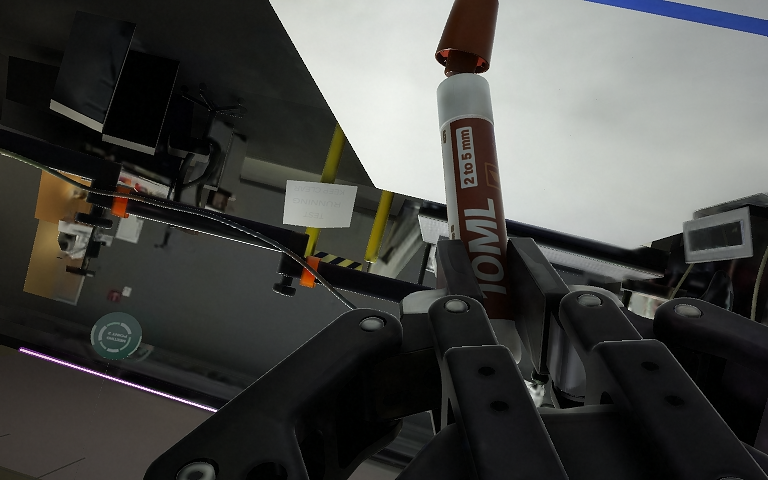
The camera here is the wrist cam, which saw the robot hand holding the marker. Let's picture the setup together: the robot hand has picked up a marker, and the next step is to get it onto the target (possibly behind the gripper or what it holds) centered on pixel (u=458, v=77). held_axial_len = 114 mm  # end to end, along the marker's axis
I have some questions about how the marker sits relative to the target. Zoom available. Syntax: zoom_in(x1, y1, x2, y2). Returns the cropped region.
zoom_in(400, 60, 530, 190)
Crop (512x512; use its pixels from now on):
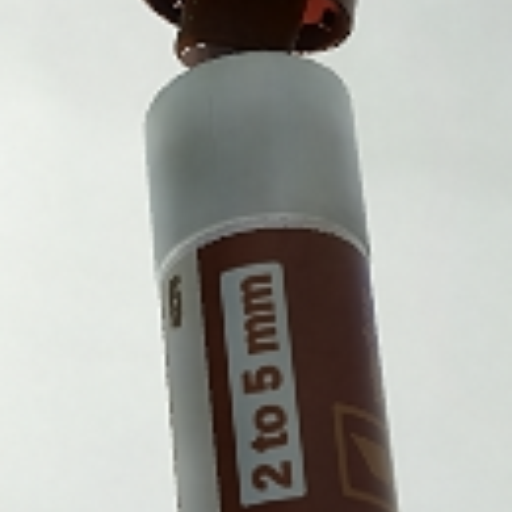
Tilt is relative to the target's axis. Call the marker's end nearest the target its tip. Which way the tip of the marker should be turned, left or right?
It should be turned to the right.
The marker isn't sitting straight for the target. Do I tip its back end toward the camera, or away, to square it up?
Away
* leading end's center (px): [246, 115]
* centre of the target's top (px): [228, 67]
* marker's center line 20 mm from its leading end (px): [267, 317]
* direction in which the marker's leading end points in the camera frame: [-0.04, -0.93, 0.37]
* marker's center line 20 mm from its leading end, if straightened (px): [190, 337]
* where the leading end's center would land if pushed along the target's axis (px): [257, 71]
